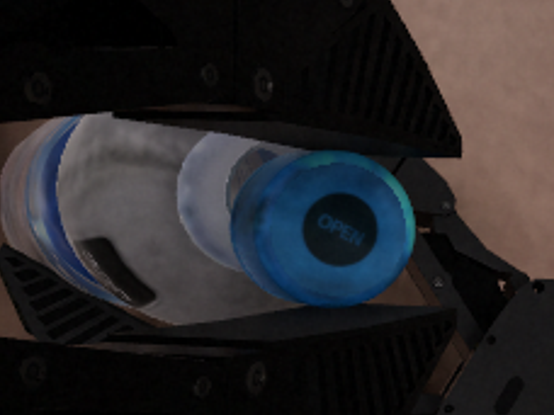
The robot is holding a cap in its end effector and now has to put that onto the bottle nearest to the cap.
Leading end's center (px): x=311, y=227
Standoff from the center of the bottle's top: 3 mm
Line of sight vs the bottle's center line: 16.9°
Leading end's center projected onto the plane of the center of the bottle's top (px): x=306, y=227

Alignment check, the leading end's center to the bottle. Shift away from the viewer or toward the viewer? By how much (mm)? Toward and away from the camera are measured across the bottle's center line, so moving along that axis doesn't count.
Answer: 4 mm toward

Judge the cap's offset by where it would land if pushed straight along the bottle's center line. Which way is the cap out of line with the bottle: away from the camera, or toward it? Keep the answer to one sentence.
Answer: It is out of line away from the camera.
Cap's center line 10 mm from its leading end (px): x=328, y=228
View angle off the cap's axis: 17.4°
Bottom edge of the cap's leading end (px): x=312, y=303
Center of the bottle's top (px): x=287, y=196
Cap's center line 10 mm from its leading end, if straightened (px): x=329, y=227
